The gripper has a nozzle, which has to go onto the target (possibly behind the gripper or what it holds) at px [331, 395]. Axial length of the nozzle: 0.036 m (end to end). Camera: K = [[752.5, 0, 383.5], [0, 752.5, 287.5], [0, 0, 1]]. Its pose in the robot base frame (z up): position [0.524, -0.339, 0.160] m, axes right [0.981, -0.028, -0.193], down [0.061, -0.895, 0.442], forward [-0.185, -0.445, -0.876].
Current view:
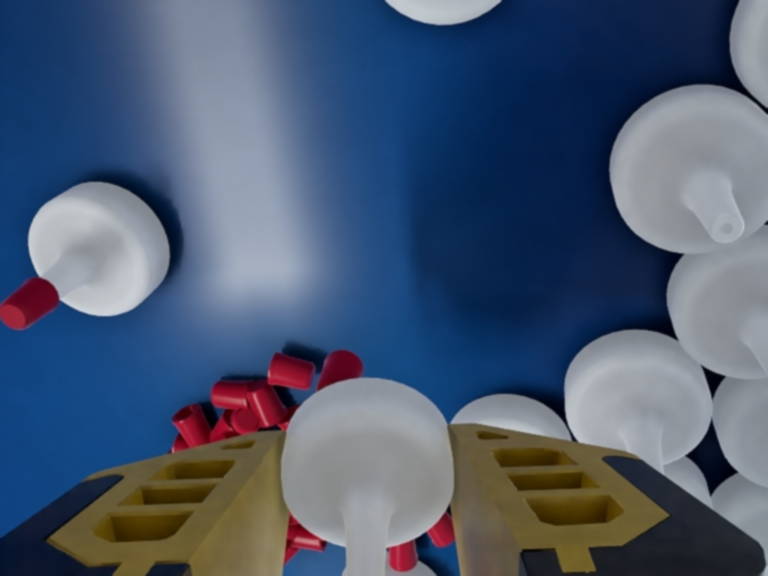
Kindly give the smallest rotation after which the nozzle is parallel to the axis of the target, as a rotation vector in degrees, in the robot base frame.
[0, -11, 0]

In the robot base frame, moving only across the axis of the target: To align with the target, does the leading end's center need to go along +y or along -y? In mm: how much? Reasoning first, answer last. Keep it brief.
Move right ≈ -10.4 mm, along [0.94, -0.34, 0.00]
Move to the far side ≈ -3.8 mm, along [-0.34, -0.94, 0.00]
y: -10.4 × -0.34 + -3.8 × -0.94 = 7.1 mm
So: 7.1 mm +y

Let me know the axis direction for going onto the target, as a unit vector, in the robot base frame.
[0.00, 0.00, -1.00]

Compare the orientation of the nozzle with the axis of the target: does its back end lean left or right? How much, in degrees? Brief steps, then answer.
Leading end at (368, 447)
30 mm back along its center line: (365, 567)
If it were straight, that would be at (328, 566)
The difference has a component of 34.8 px right
At about 6.35 px/mm, that's 34.8 / 6.35 = 5.5 mm
Its back end leans asin(5.5 / 30) = 11° that way, so its leading end points left
So: 11° right

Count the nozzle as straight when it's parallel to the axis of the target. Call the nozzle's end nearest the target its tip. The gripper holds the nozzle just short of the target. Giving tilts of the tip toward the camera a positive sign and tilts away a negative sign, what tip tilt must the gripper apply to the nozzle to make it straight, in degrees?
+4°

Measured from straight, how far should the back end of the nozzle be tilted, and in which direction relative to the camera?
4°, away from the camera

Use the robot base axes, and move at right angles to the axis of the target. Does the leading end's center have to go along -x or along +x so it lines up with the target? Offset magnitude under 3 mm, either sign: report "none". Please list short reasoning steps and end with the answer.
Move right ≈ -10.4 mm, along [0.94, -0.34, 0.00]
Move to the far side ≈ -3.8 mm, along [-0.34, -0.94, 0.00]
x: -10.4 × 0.94 + -3.8 × -0.34 = -8.5 mm
So: -x

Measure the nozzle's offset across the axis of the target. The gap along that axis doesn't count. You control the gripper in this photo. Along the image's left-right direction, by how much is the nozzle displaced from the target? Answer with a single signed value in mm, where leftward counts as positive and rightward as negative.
-10.4 mm

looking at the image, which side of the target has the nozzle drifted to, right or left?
right

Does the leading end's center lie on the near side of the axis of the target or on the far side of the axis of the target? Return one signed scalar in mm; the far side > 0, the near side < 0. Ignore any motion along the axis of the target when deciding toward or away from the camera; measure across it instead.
3.8

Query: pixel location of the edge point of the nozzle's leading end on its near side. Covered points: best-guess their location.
(394, 380)

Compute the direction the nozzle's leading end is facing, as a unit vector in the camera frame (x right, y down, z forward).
[0.00, -0.44, 0.90]

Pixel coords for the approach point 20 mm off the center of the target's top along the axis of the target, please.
(302, 459)

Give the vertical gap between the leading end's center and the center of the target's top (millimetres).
6.1

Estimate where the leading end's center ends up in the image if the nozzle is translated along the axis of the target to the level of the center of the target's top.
(374, 428)

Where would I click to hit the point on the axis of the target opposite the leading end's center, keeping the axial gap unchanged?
(323, 413)
